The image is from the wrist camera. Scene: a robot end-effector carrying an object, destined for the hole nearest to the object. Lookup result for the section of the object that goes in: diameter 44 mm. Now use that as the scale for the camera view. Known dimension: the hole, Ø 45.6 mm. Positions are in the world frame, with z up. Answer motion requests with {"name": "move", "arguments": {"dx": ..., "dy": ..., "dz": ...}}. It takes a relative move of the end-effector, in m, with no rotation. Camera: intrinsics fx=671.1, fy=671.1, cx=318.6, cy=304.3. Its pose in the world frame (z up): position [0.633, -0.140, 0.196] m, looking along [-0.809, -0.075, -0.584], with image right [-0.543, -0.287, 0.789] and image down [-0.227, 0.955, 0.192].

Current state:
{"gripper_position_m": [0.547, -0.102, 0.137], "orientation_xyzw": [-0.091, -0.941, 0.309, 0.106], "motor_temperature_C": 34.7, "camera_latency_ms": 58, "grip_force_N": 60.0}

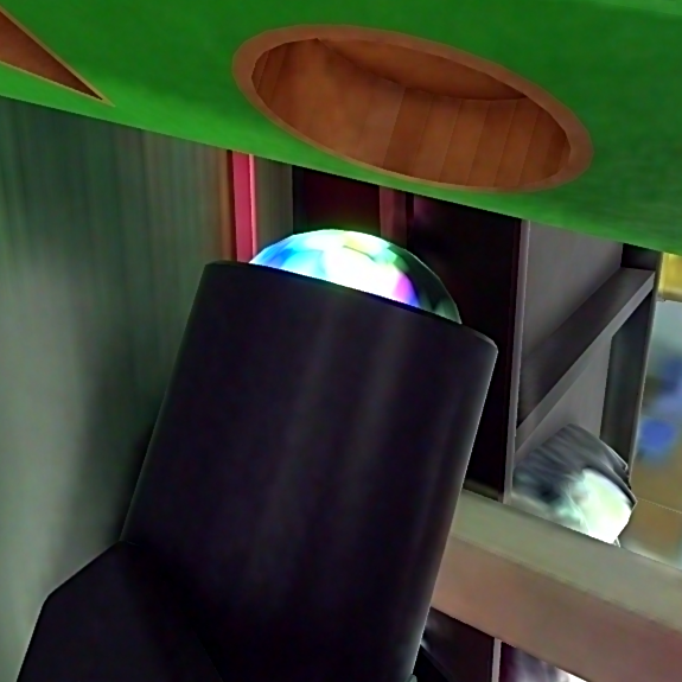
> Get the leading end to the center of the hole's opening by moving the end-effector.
{"name": "move", "arguments": {"dx": 0.005, "dy": -0.016, "dz": 0.003}}

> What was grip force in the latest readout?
60.0 N
